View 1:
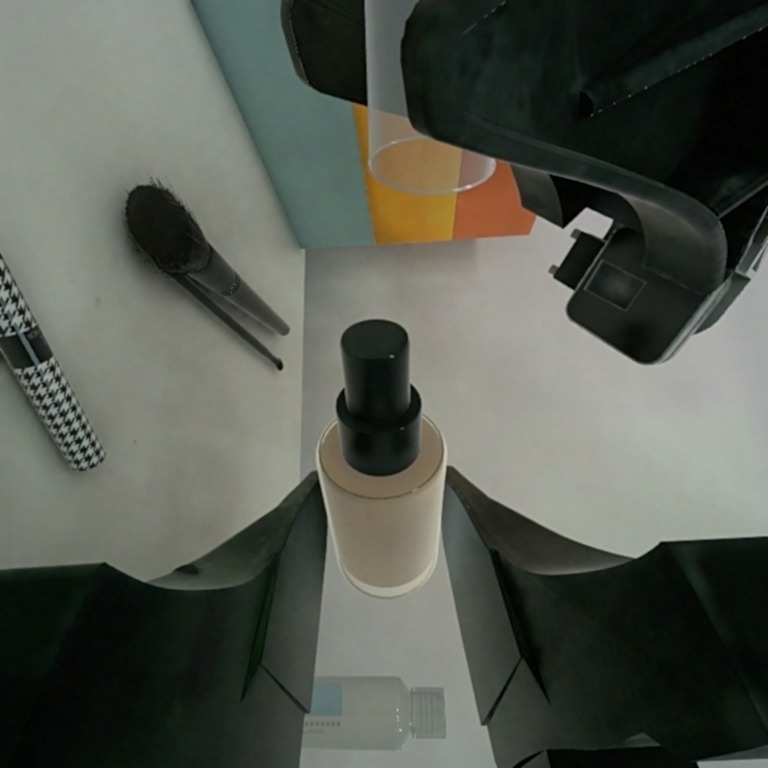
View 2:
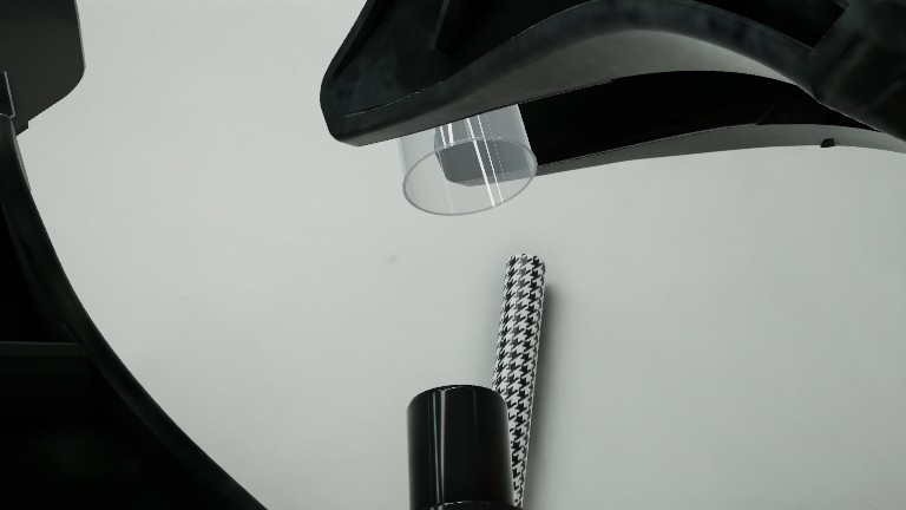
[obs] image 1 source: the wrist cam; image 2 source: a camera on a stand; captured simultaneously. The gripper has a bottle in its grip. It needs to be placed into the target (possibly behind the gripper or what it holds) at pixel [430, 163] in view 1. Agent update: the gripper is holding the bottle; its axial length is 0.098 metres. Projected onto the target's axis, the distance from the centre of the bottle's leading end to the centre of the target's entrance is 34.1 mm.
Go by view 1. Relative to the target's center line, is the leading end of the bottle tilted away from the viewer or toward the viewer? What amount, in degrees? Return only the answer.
8 deg away

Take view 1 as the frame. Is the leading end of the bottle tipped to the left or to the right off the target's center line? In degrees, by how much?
0 deg

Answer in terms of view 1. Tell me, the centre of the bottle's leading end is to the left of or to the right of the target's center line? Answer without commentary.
left

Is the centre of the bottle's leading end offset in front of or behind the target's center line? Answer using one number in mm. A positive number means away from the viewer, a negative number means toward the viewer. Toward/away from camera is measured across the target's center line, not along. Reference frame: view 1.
-8.7

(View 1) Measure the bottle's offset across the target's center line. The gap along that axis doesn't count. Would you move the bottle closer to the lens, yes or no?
No
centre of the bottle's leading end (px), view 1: (374, 336)
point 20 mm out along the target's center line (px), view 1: (426, 259)
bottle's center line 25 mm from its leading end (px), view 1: (379, 413)
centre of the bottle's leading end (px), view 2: (456, 402)
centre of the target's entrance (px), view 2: (470, 178)
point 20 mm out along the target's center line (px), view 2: (495, 283)
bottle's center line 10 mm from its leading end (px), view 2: (459, 461)
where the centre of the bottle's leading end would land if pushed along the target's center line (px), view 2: (418, 222)
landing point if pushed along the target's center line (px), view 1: (365, 188)
